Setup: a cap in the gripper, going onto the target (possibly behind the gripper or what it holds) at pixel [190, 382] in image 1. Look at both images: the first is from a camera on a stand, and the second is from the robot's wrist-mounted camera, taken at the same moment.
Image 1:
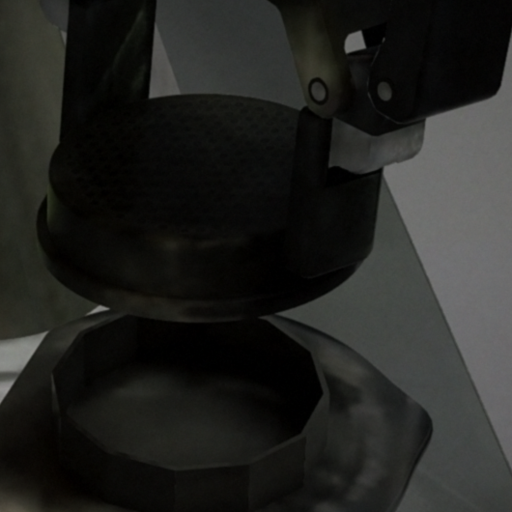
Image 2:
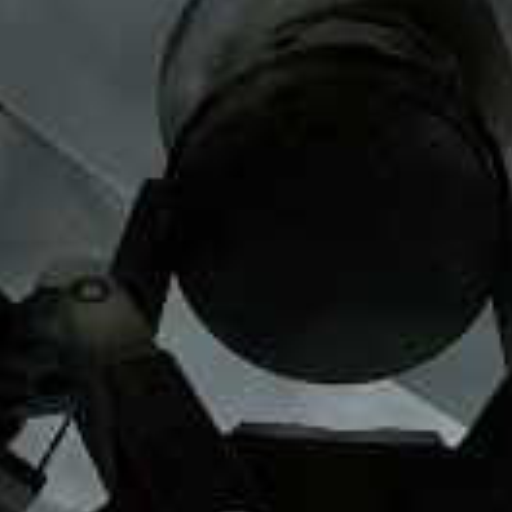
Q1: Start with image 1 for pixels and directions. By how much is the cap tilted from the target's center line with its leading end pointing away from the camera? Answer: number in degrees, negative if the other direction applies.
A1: -4.1

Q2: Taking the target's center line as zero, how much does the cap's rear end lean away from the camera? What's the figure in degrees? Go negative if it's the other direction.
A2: 4.1

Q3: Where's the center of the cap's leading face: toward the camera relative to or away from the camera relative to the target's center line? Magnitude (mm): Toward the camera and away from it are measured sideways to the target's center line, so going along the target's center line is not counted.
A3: Away, 3 mm

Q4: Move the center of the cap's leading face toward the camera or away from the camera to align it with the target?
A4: Toward

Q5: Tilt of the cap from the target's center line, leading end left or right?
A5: Right

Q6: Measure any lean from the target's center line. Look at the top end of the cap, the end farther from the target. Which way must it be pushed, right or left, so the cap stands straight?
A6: Right
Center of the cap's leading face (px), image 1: [204, 235]
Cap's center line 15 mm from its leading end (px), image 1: [203, 176]
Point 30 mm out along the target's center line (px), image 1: [193, 275]
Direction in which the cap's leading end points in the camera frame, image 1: [0.01, 0.86, 0.52]
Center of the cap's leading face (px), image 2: [336, 209]
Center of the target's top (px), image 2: [346, 136]
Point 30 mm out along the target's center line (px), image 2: [336, 178]
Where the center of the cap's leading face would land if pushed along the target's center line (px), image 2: [348, 151]
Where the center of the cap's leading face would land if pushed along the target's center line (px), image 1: [199, 374]
